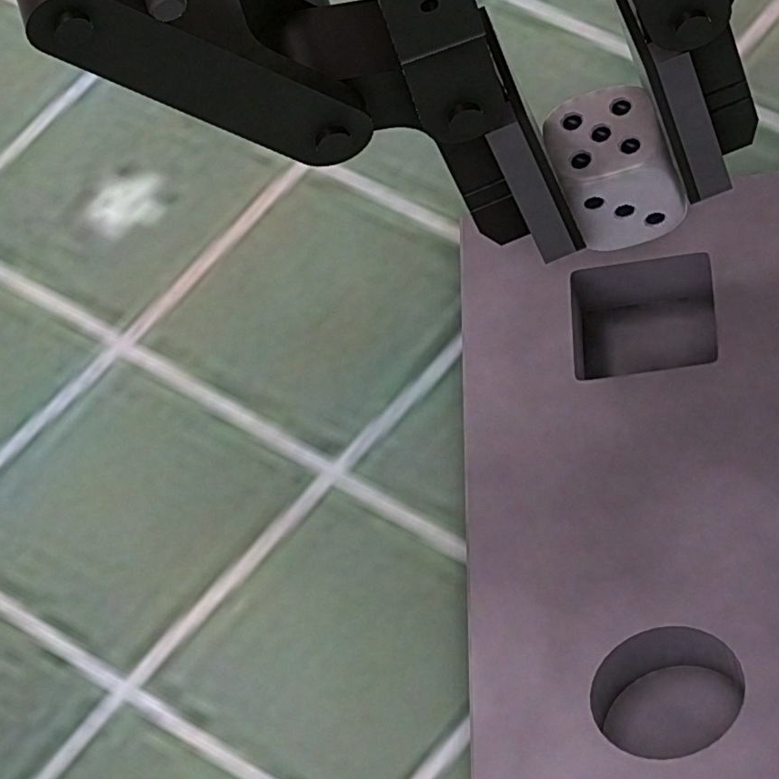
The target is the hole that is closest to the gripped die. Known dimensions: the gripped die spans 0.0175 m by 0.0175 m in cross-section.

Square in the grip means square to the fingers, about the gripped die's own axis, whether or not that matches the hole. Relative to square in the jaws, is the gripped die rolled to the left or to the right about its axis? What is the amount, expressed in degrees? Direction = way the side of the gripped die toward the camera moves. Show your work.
Across its bottom, its midline runs from [573, 219] to [684, 186]
Square in the fingers, that would run from [575, 224] to [682, 180]
So it's rolled about 7° to the left
Answer: 7° left
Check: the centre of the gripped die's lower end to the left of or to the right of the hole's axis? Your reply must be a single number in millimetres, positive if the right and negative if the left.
2.3
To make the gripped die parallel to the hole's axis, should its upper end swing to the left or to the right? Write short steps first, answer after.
Bottom at [628, 202]
10 mm back along its center line: [612, 163]
If it were straight, that would be at [617, 159]
The difference has a component of 5.7 px to the left
At about 6.71 px/mm, that's 5.7 / 6.71 = 0.8 mm
Its upper end leans asin(0.8 / 10) = 5° that way, so its bottom points to the right
Answer: right
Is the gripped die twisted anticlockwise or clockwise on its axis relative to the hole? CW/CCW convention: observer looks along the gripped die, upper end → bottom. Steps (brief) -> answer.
Across its bottom, its midline runs from [573, 219] to [684, 186]
Matched to the hole, that would run from [573, 213] to [685, 191]
So it's rolled about 7° anticlockwise
Answer: anticlockwise
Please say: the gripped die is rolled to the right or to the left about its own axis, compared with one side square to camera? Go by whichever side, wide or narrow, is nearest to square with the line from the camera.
left
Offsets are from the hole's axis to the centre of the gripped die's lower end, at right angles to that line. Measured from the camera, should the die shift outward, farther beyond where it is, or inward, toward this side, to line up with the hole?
Inward
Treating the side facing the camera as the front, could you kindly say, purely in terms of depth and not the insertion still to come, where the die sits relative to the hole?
Behind it
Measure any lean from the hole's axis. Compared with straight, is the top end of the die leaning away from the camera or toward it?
Toward
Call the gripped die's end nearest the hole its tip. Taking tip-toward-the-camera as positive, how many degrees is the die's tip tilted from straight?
-2 degrees
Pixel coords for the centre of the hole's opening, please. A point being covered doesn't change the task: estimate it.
[642, 315]
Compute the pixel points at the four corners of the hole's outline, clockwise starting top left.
[569, 270], [709, 250], [719, 362], [574, 382]
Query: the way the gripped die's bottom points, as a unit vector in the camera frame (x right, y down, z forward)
[0.29, 0.58, 0.76]
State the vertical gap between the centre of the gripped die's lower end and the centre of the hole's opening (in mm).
22.3
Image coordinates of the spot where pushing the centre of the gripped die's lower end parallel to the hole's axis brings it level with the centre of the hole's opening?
[652, 294]
